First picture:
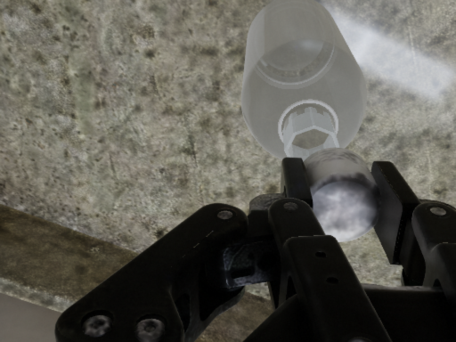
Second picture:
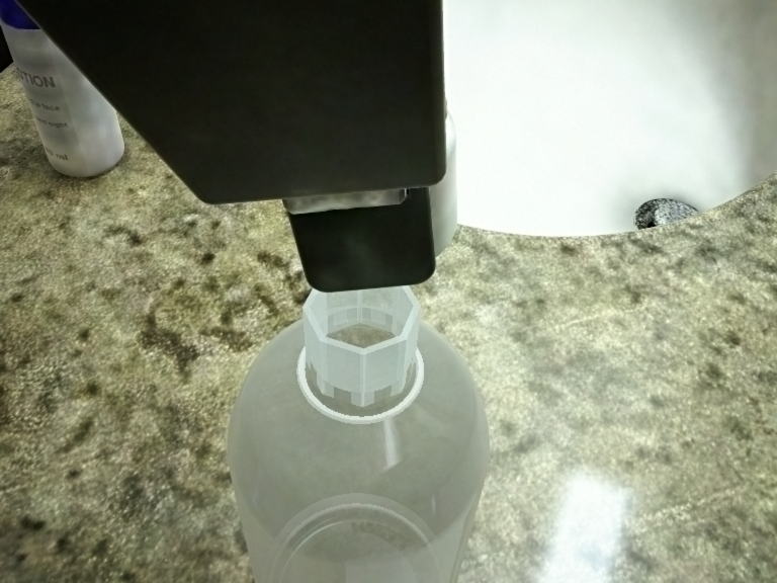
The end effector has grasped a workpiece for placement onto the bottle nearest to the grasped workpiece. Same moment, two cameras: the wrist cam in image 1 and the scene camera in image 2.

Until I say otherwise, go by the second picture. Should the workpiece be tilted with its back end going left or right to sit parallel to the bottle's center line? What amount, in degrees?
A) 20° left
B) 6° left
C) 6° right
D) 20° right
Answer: C

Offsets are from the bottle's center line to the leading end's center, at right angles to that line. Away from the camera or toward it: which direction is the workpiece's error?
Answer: Away from the camera.

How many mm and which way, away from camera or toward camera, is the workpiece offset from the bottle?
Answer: 6 mm away from the camera.
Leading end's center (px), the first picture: (332, 181)
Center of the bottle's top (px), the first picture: (312, 150)
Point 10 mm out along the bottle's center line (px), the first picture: (314, 162)
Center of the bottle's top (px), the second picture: (361, 306)
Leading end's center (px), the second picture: (380, 219)
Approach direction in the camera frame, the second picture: [-0.02, 0.63, 0.77]
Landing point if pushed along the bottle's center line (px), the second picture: (379, 281)
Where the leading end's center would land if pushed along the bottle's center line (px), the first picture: (326, 158)

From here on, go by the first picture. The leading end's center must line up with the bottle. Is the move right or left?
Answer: Left
